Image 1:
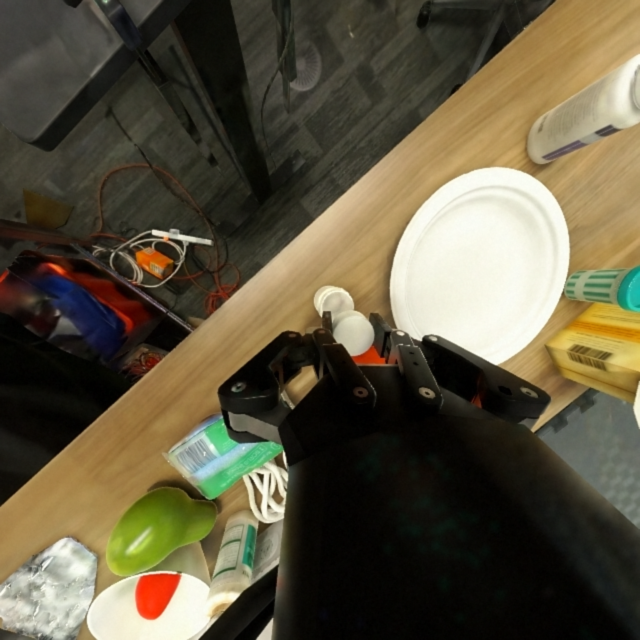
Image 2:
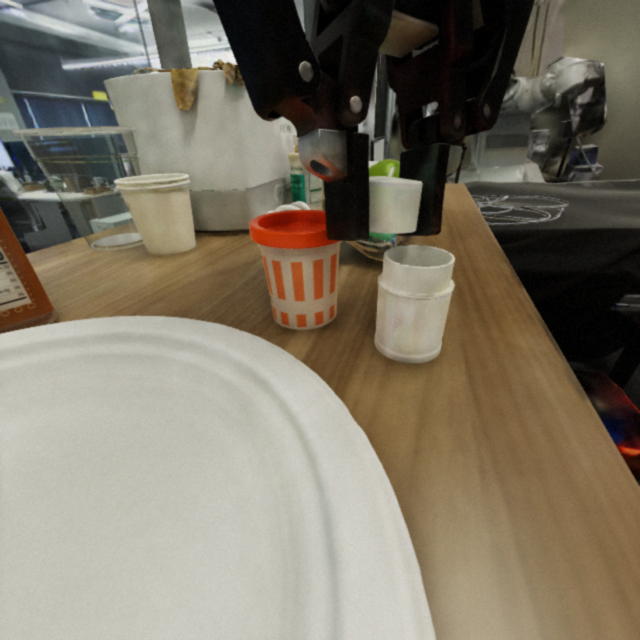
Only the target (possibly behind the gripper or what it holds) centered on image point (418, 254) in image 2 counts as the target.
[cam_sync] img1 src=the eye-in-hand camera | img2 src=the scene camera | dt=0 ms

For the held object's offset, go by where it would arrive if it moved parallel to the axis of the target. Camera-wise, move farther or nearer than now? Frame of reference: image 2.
Nearer
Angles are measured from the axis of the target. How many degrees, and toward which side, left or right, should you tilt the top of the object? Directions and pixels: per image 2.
3 degrees, left
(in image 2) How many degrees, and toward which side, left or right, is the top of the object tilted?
3 degrees, right
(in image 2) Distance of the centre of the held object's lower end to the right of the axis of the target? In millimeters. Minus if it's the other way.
-18.2
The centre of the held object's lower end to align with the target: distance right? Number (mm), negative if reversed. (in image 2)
18.2
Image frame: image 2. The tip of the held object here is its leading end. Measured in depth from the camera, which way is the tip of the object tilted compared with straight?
Toward the camera
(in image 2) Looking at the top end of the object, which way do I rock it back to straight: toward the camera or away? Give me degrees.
Toward the camera, 7°
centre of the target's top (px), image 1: [337, 307]
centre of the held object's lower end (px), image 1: [349, 328]
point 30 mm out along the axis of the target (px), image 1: [347, 314]
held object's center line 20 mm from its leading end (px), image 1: [353, 337]
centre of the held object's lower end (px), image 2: [378, 227]
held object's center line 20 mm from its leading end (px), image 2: [383, 178]
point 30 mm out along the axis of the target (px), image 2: [427, 179]
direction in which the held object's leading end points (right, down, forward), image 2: [-0.04, 0.91, 0.41]
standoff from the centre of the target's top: 9.7 mm
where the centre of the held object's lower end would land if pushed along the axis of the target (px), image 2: [376, 249]
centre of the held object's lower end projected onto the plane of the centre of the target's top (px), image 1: [346, 325]
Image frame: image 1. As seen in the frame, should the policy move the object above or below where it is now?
Above
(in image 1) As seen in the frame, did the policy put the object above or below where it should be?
Below
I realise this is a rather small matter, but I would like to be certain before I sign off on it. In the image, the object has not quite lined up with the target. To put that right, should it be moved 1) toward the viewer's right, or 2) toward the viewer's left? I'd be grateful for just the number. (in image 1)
2
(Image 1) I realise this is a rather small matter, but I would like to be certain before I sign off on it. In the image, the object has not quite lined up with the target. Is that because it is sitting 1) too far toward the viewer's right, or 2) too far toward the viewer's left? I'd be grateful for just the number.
1
